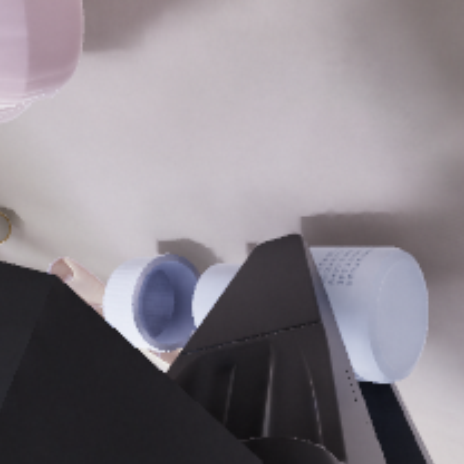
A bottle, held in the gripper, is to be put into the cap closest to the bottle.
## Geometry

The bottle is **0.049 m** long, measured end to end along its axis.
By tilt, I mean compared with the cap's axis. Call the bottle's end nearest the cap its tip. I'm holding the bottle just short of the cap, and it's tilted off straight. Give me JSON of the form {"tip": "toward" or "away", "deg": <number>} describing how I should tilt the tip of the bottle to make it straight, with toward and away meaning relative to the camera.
{"tip": "away", "deg": 3.6}

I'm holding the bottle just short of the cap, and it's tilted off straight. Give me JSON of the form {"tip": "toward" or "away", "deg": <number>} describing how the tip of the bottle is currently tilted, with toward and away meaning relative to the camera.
{"tip": "toward", "deg": 3.6}

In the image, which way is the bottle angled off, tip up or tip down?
Tip up

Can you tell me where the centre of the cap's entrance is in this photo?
(171, 302)

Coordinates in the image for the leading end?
(220, 303)

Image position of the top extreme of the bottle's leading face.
(222, 263)

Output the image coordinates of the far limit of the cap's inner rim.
(201, 302)

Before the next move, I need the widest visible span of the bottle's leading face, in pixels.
80

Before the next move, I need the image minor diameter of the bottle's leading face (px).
53

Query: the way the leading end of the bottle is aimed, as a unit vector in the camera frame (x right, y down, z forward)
[-0.80, 0.03, 0.59]

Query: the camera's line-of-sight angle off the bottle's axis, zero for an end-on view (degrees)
48.2

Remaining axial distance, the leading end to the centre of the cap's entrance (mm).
17.8 mm
